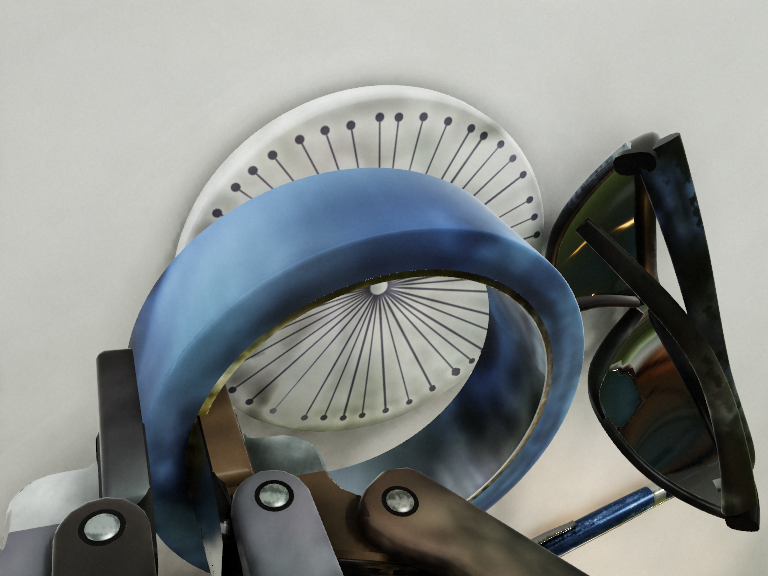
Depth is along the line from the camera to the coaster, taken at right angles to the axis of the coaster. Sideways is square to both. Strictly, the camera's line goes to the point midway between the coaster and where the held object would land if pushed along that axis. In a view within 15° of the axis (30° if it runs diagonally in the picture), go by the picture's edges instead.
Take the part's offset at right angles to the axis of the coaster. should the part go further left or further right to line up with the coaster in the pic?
further right
